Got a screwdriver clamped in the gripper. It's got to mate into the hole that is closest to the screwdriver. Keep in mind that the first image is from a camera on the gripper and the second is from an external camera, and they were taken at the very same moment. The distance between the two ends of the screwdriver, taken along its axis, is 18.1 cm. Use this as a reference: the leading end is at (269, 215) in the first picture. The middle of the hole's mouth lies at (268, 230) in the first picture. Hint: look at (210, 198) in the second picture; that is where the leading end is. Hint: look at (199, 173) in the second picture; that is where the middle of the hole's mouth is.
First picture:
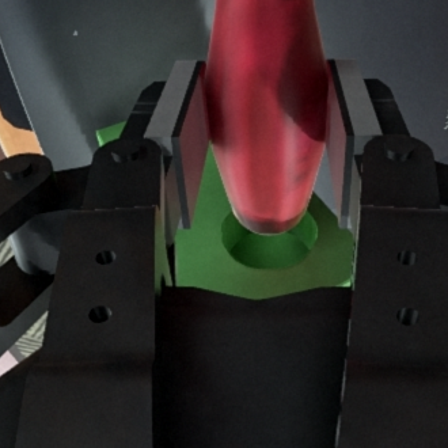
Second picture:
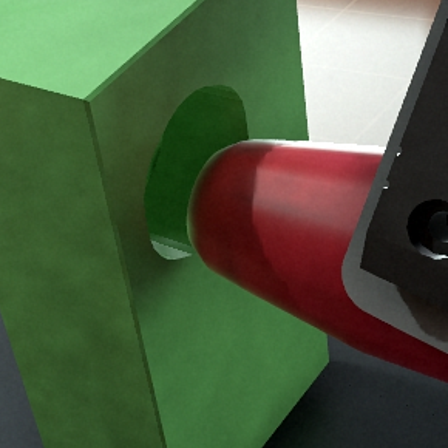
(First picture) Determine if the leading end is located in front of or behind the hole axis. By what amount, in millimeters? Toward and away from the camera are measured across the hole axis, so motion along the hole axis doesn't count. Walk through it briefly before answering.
The first picture: leading end at (269, 215), hole at (268, 230)
The second picture: leading end at (210, 198), hole at (199, 173)
Let g be the gap along the axis, d the offset away from the first picture's camera, and s the offset to the right in the first picture
s ≈ 0.5 mm
In the first picture it looks 4.4 mm out along the axis: 0.64 g + 0.77 d = 4.4
In the second picture it looks 3.3 mm across the axis (down is positive): 0.97 d + 0.26 s = 3.3
Solving: g = 2.9 mm, d = 3.3 mm
Answer: 3.3 mm behind
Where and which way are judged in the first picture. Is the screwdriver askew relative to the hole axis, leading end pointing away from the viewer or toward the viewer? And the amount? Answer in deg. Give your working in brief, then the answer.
Leading end at (269, 215)
50 mm back along its center line: (266, 75)
If it were straight, that would be at (266, 73)
The difference has a component of 2.2 px toward the viewer
At about 2.4 px/mm, that's 2.2 / 2.4 = 0.9 mm
Its back end leans asin(0.9 / 50) = 1° that way, so its leading end points away from the viewer
Answer: 1° away
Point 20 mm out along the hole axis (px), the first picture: (267, 183)
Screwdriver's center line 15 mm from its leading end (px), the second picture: (299, 224)
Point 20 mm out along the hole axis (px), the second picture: (317, 207)
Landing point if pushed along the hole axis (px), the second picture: (194, 193)
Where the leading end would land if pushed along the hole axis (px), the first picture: (270, 222)
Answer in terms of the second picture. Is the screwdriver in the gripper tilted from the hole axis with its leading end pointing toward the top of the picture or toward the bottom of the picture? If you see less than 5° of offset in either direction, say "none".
none
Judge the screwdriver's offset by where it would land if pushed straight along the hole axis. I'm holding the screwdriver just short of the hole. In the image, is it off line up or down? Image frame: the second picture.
down
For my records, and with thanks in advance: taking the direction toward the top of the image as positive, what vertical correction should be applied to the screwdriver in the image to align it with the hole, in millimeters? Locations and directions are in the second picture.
+3.3 mm
